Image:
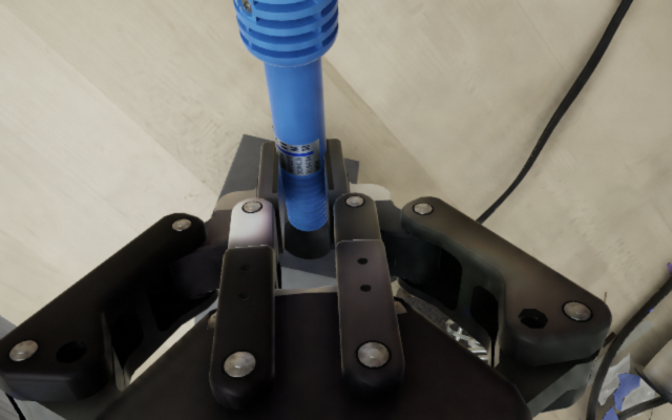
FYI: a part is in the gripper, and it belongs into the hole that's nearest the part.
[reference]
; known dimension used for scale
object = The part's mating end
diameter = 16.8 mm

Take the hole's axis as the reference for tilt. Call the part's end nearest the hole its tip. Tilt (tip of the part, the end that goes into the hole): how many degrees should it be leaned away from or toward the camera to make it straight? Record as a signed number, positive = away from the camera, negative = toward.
-14°
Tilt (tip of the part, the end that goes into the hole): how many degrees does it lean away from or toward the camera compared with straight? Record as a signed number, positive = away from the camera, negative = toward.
14°
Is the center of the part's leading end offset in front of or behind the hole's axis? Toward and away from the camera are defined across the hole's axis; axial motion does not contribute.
Behind
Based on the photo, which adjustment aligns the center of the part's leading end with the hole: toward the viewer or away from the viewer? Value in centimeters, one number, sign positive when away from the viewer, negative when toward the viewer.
-0.8
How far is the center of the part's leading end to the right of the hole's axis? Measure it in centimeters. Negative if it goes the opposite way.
-0.2
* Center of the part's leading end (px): x=308, y=213
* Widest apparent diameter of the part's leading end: 41 px
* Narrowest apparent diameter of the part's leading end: 35 px
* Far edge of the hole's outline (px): x=311, y=219
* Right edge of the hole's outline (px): x=333, y=244
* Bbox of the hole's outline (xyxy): [279, 218, 333, 259]
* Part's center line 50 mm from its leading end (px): x=299, y=131
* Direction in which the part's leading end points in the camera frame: [0.01, 0.54, 0.84]
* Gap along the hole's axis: 0.6 cm
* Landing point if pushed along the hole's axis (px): x=306, y=223
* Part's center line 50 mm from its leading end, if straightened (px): x=334, y=111
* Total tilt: 18 deg
